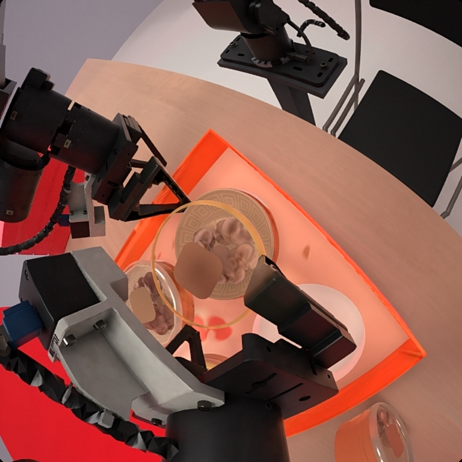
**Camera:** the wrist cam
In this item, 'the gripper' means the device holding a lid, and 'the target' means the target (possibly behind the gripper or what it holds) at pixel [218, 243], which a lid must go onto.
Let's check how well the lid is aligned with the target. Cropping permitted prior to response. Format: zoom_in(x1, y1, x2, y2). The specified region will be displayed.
zoom_in(50, 140, 300, 390)
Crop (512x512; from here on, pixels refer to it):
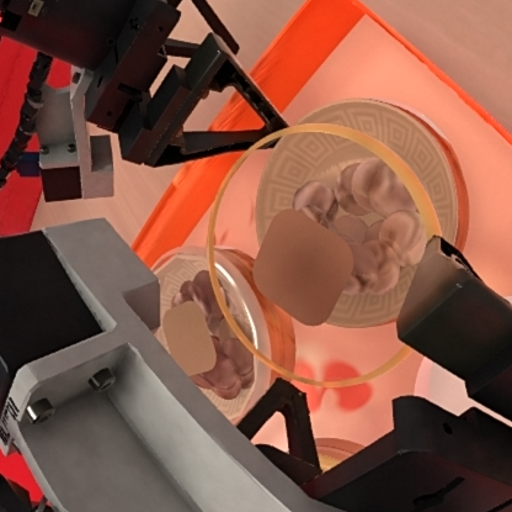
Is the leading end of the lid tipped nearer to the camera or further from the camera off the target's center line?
further
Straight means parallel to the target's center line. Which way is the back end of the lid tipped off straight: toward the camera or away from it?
The back end is tipped toward the camera.
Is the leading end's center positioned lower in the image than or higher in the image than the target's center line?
lower
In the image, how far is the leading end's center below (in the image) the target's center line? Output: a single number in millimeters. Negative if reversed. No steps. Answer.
19.5
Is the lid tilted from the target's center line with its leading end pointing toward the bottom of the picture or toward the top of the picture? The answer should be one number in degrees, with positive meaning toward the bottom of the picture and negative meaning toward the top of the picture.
-4.3
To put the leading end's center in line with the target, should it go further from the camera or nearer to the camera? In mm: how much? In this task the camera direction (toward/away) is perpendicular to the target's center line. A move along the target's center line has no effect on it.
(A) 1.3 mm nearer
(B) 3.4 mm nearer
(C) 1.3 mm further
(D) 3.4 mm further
B
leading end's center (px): x=320, y=256
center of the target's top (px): x=343, y=212
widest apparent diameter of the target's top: 229 px
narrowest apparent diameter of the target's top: 201 px
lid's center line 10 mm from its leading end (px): x=309, y=259
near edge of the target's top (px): x=457, y=206
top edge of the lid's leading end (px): x=313, y=127
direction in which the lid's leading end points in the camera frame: [0.38, 0.01, 0.93]
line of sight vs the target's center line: 29.7°
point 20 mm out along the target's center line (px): x=320, y=211
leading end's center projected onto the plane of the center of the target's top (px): x=338, y=254
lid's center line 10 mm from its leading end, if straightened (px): x=308, y=257
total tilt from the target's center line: 5.8°
